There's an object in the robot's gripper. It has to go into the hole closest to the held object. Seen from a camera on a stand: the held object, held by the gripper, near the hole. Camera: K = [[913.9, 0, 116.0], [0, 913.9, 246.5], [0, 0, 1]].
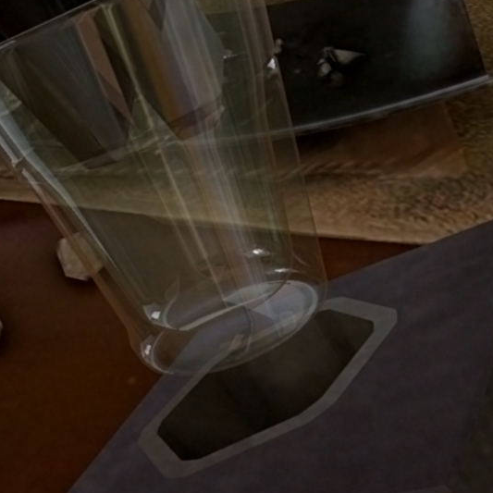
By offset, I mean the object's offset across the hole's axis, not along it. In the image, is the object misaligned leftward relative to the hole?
No

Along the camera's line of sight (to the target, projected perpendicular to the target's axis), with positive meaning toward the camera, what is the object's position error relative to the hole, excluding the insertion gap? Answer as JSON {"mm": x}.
{"mm": 3}

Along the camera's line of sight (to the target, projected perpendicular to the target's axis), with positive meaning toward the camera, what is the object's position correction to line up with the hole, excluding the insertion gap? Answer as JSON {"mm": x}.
{"mm": -3}

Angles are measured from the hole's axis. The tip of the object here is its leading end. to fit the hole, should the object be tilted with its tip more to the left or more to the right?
right

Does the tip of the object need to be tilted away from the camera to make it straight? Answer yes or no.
no

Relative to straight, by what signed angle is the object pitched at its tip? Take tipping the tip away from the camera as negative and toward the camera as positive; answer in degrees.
-7°

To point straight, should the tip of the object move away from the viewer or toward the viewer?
toward
